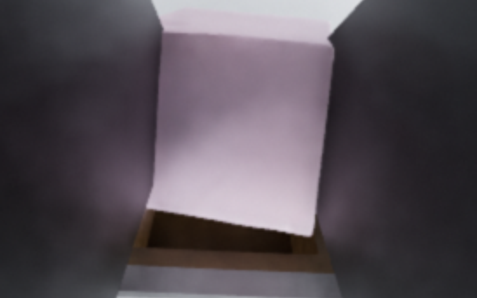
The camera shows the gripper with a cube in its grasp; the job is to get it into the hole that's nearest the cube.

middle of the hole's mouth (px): [224, 190]
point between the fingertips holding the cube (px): [230, 89]
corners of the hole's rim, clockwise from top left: [155, 142], [294, 149], [320, 255], [124, 246]
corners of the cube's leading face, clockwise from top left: [177, 137], [313, 157], [313, 239], [124, 207]
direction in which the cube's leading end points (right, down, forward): [-0.07, 0.96, 0.25]
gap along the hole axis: 3.5 mm
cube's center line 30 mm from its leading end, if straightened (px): [241, 48]
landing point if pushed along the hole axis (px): [231, 191]
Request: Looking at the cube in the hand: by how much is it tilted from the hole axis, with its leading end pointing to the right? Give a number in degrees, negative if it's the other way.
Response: -1
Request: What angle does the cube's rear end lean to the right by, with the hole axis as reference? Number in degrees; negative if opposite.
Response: 1
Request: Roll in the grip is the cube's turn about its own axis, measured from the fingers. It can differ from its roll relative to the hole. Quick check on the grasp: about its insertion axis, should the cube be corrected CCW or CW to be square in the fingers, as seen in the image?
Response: CCW
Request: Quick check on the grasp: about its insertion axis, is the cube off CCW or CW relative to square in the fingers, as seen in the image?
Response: CW
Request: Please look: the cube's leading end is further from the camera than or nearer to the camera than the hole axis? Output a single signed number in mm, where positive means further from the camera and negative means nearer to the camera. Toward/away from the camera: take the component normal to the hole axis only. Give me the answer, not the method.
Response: -0.5
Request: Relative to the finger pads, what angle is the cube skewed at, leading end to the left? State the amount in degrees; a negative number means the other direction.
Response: 0
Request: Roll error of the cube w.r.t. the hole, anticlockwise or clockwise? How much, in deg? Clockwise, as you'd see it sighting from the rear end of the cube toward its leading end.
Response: clockwise, 11°
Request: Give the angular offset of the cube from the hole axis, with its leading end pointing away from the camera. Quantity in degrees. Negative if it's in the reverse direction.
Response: -9
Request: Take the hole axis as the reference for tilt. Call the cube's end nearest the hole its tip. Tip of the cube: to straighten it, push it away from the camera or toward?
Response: Away
